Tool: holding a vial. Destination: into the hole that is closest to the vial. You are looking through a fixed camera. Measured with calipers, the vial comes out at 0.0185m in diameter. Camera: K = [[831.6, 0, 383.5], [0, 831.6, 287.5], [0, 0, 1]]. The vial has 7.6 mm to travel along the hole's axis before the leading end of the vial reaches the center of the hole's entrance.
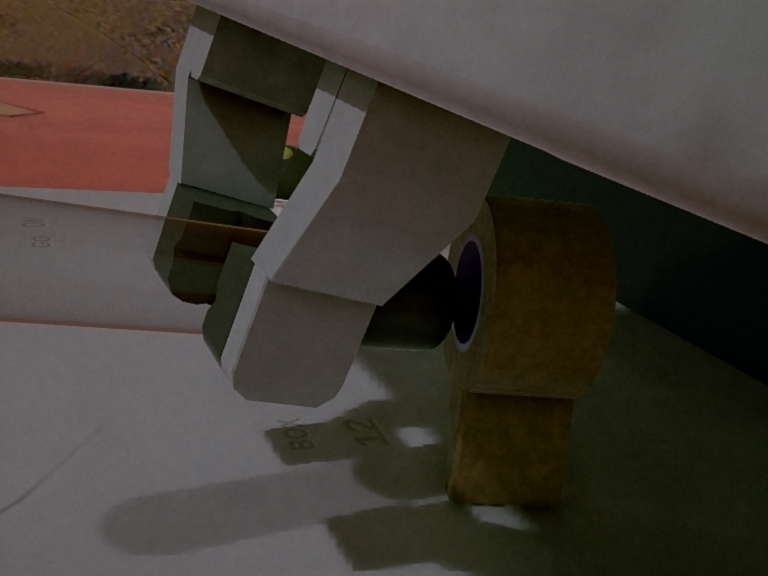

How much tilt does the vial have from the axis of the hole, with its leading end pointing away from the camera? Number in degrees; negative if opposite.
23
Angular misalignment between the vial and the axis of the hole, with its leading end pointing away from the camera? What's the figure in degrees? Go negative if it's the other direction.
23
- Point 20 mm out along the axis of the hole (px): (360, 283)
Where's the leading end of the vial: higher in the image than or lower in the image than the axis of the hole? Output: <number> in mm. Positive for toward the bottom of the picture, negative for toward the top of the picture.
2.2
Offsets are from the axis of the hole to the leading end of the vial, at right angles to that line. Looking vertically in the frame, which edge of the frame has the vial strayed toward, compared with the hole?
The bottom edge
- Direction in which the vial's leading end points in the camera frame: [0.84, 0.09, 0.54]
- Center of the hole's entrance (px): (466, 292)
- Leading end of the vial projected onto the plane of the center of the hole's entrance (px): (466, 304)
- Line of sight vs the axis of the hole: 75 degrees
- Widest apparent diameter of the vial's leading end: 100 px
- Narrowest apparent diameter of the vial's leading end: 58 px
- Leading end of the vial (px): (426, 301)
